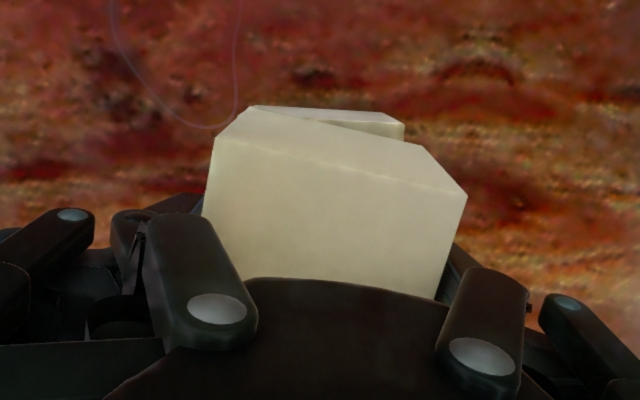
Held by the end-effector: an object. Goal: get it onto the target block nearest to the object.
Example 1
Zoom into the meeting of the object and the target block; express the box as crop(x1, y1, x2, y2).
crop(130, 90, 440, 400)
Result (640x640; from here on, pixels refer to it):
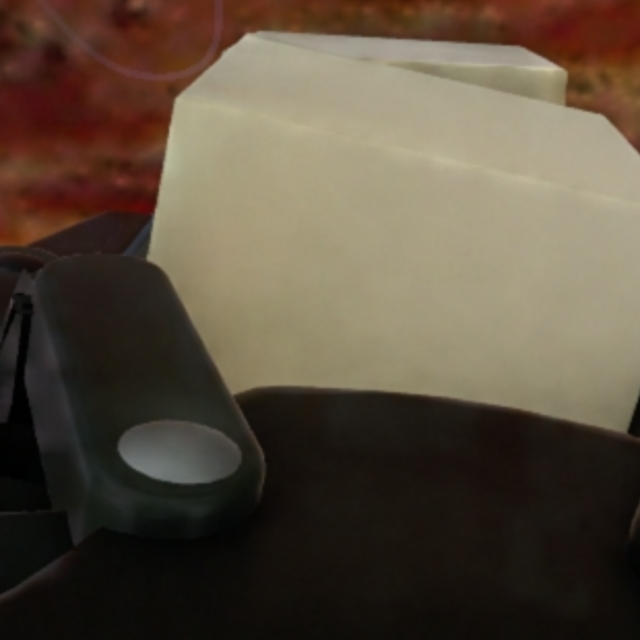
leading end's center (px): (386, 243)
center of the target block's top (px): (385, 230)
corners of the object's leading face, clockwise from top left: (246, 30), (606, 115), (511, 433), (182, 362)
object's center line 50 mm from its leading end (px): (384, 365)
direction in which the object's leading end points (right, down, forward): [0.00, -0.30, 0.96]
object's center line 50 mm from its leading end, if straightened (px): (389, 339)
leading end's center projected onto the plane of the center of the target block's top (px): (386, 231)
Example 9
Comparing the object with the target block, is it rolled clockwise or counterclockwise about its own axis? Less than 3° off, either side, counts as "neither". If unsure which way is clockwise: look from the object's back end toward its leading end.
clockwise
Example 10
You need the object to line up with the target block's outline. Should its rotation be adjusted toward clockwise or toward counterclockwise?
It should be adjusted toward counterclockwise.
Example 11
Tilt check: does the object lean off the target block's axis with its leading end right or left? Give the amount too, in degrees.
right, 0.8°
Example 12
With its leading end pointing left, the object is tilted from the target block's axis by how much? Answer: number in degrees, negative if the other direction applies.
-0.8
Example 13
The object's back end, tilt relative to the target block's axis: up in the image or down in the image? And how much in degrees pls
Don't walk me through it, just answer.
down, 4.1°
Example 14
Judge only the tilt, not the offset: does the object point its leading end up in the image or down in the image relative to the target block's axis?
up
